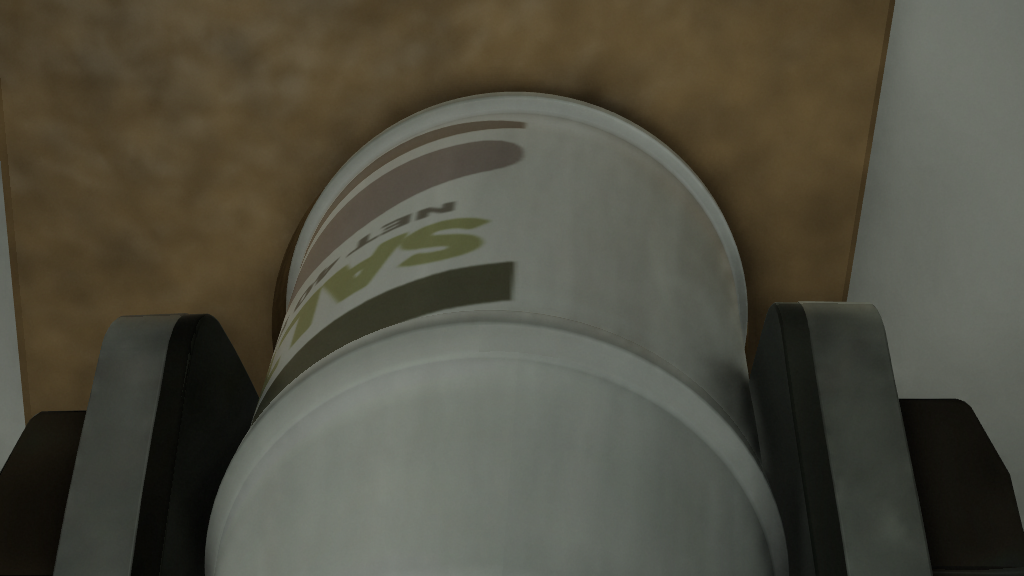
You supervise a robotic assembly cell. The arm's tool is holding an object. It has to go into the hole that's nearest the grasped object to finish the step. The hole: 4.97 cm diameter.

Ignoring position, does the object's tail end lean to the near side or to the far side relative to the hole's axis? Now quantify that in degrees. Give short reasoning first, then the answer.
Leading end at (516, 315)
30 mm back along its center line: (505, 458)
If it were straight, that would be at (507, 457)
The difference has a component of 1.3 px to the far side
At about 11.48 px/mm, that's 1.3 / 11.48 = 0.1 mm
Its tail end leans asin(0.1 / 30) = 0° that way
So: 0 degrees
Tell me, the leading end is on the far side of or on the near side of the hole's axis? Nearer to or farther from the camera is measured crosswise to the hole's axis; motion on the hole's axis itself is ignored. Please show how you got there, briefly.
Leading end at (516, 315), hole at (508, 342)
Gap along the axis ≈ 3.1 mm
Pushed straight in, it lands at (516, 304)
Its miss has a component of 38.8 px to the near side
Scale that way ≈ 8.94 px/mm
Offset = 38.8 / 8.94 = 4.3 mm
So: near side
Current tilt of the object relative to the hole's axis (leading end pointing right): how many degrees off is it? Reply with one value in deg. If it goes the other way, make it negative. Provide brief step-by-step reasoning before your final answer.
Leading end at (516, 315)
30 mm back along its center line: (505, 458)
If it were straight, that would be at (507, 457)
The difference has a component of 2.6 px left
At about 12.9 px/mm, that's 2.6 / 12.9 = 0.2 mm
Its tail end leans asin(0.2 / 30) = 0° that way
So: 0
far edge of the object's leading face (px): (503, 512)
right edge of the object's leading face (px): (742, 330)
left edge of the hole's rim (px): (271, 327)
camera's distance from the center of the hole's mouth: 12.6 cm
